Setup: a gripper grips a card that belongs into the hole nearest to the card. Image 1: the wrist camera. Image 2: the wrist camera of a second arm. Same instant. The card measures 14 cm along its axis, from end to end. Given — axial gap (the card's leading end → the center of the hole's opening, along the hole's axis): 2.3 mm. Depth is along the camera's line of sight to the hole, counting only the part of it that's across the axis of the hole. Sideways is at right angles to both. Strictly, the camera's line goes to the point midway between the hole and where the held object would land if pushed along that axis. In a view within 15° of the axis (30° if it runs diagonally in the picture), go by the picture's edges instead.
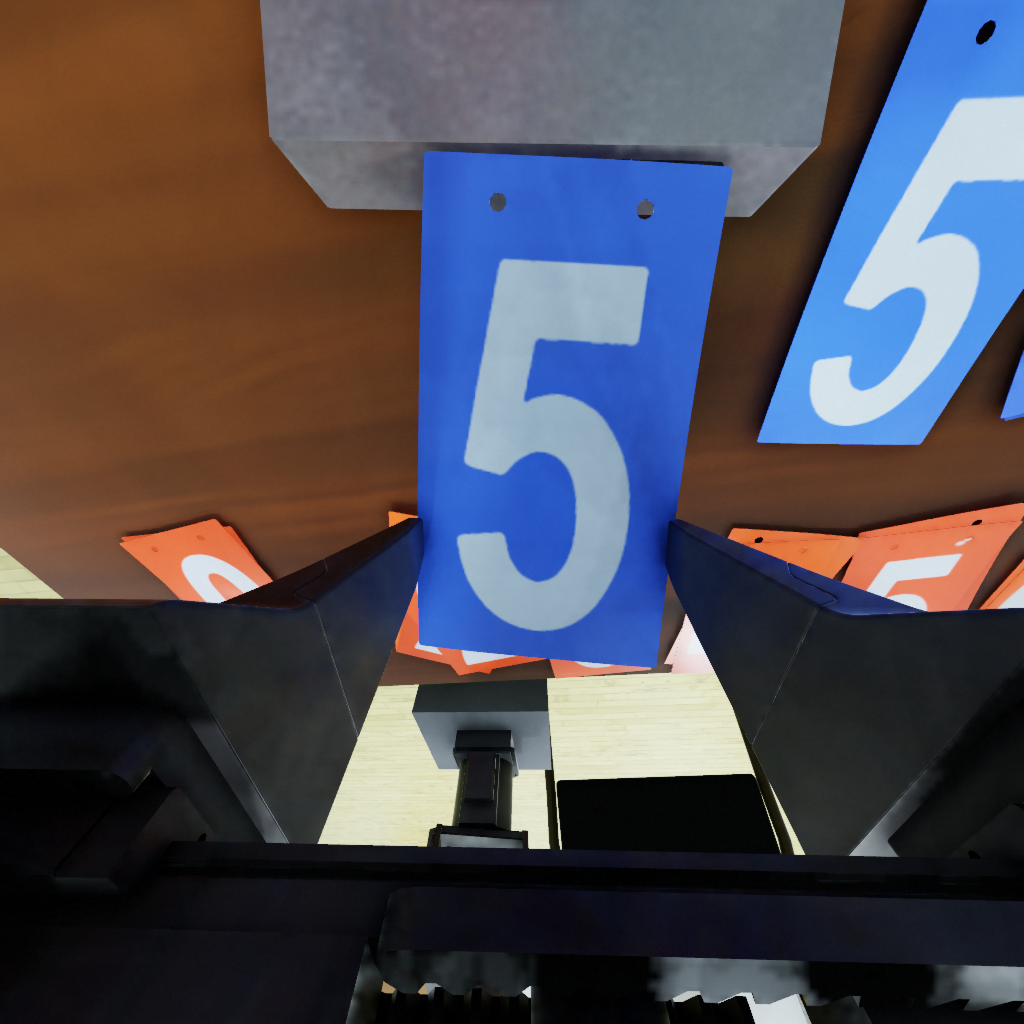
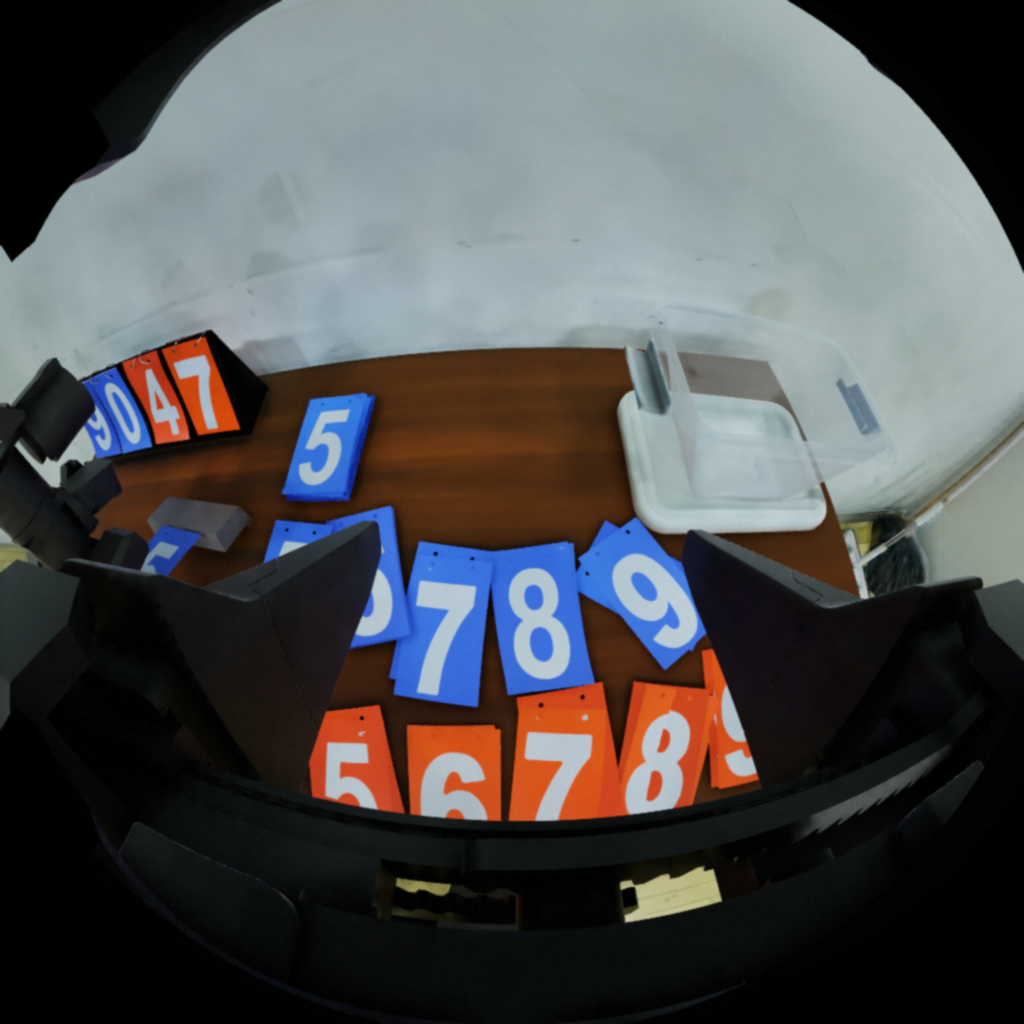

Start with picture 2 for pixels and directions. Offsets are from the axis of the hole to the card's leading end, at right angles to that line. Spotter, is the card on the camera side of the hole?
Yes
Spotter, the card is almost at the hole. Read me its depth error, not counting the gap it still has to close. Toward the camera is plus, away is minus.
+3.2 mm
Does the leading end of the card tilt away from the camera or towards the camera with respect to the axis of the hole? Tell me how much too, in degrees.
1° towards
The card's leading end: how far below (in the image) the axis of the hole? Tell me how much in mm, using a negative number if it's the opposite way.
-4.8
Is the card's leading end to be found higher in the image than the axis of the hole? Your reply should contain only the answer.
yes
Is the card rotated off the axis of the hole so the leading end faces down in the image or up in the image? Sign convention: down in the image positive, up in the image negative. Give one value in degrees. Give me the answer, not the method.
0
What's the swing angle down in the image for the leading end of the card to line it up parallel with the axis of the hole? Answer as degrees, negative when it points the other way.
0
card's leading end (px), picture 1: [575, 154]
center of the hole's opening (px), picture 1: [573, 161]
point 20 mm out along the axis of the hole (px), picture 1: [567, 245]
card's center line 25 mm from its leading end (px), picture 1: [567, 264]
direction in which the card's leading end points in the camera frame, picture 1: [0.06, -0.98, -0.18]
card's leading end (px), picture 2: [181, 529]
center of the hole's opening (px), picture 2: [184, 531]
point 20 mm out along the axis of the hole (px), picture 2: [174, 543]
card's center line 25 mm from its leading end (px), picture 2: [168, 544]
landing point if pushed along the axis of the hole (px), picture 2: [182, 527]
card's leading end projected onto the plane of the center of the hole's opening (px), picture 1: [576, 143]
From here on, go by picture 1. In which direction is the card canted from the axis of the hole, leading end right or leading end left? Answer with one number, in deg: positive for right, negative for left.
+1
